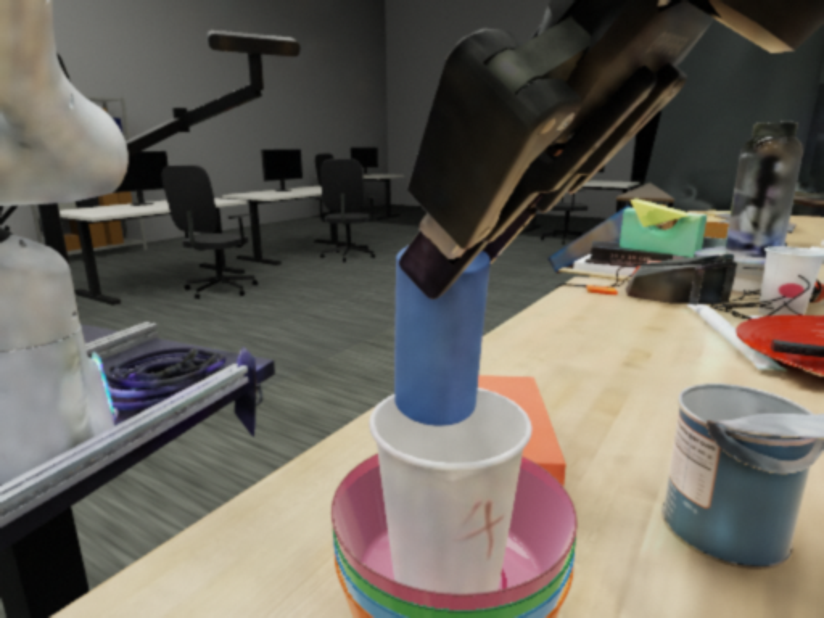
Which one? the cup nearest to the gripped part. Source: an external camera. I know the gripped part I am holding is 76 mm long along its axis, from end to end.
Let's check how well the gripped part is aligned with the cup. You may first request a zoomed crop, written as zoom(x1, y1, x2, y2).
zoom(300, 240, 580, 520)
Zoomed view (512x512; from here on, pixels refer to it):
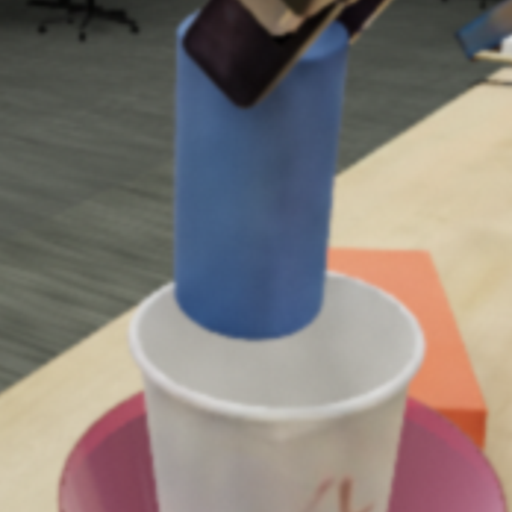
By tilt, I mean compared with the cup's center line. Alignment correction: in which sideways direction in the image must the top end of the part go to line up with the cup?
Left
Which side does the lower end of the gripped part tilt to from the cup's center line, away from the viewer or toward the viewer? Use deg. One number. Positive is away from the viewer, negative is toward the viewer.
11
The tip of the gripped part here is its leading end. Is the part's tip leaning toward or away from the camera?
It's leaning away from the camera.
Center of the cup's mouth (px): (274, 327)
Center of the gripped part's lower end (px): (248, 293)
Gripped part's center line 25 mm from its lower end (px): (254, 213)
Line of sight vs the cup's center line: 62°
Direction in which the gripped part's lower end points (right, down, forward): [-0.04, 0.89, 0.46]
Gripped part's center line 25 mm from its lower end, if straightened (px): (249, 205)
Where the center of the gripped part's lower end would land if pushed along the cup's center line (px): (248, 316)
